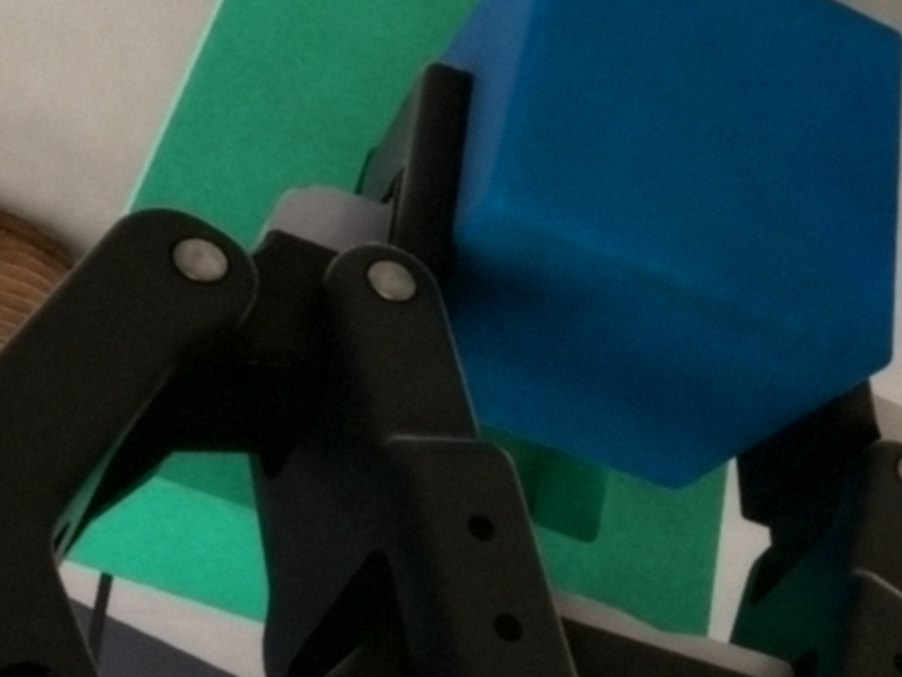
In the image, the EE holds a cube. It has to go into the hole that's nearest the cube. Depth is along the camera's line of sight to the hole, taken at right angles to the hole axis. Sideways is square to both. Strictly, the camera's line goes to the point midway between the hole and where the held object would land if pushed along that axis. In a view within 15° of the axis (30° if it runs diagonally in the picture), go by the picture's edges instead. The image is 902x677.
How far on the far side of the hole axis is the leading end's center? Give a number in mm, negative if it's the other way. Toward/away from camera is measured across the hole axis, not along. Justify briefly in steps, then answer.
Leading end at [546, 278], hole at [479, 338]
Gap along the axis ≈ 32.3 mm
Pushed straight in, it lands at [457, 361]
Its miss has a component of 31.4 px towards the camera
Scale that way ≈ 5.39 px/mm
Offset = 31.4 / 5.39 = 5.8 mm
Answer: -5.8

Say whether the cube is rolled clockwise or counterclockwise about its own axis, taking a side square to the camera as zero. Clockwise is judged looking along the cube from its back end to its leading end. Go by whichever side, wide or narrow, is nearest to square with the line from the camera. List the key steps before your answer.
Across its leading end, its midline runs from [383, 214] to [698, 337]
Square to the camera, that would run from [425, 150] to [668, 406]
So it's rolled about 30° counterclockwise
Answer: Counterclockwise

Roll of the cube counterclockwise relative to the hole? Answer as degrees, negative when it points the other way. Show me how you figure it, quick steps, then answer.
Across its leading end, its midline runs from [383, 214] to [698, 337]
Matched to the hole, that would run from [384, 211] to [698, 340]
So it's rolled about 1° counterclockwise
Answer: 1

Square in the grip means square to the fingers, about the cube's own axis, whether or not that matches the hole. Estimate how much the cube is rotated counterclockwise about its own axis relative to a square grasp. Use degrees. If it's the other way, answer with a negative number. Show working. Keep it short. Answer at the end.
Across its leading end, its midline runs from [383, 214] to [698, 337]
Square in the fingers, that would run from [383, 214] to [698, 336]
So it's rolled about 0°
Answer: 0

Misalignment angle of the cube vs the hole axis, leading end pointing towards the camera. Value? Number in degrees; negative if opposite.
-1

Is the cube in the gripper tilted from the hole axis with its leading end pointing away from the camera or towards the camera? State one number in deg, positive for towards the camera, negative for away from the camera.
-1

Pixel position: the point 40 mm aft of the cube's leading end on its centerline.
[686, 144]

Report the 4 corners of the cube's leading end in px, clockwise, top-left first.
[423, 74], [716, 199], [678, 496], [336, 376]

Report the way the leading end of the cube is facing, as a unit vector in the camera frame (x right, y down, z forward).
[-0.46, 0.47, 0.76]

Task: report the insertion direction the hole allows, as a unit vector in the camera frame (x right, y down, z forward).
[-0.47, 0.47, 0.74]

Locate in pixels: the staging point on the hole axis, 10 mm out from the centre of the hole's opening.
[504, 314]

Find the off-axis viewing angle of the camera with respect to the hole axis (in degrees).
33°
